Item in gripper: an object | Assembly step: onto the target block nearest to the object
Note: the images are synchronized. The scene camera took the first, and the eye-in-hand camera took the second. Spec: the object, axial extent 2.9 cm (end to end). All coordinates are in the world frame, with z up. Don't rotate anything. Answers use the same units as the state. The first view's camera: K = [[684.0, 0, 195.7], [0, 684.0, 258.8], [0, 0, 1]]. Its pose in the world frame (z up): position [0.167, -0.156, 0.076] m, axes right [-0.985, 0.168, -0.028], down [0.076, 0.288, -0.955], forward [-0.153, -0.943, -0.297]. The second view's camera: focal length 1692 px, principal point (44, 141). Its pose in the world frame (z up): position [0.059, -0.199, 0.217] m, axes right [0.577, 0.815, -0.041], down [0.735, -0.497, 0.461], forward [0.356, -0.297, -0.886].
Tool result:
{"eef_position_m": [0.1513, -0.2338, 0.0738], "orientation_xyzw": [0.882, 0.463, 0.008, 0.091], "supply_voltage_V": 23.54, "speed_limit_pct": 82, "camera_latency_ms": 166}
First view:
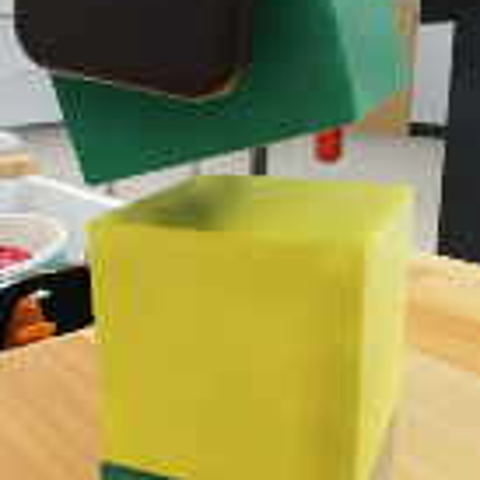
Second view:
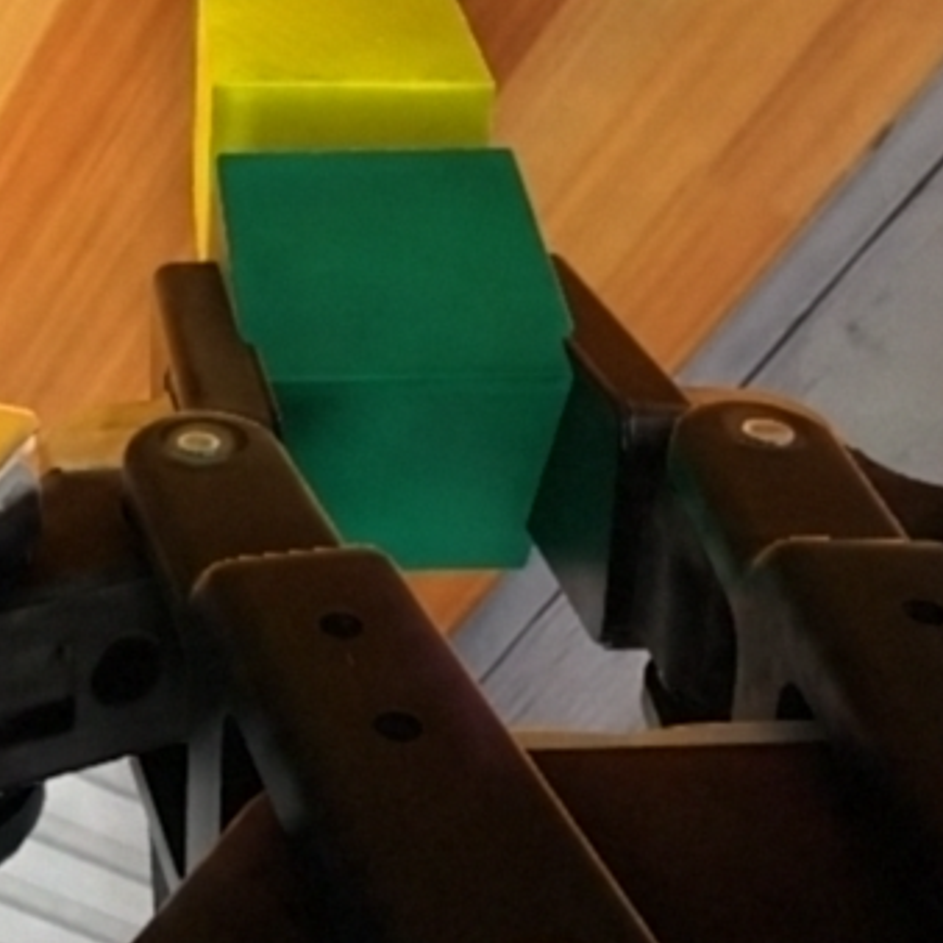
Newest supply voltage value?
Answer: 23.54 V
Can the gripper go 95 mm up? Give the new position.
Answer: [0.1513, -0.2338, 0.1688]
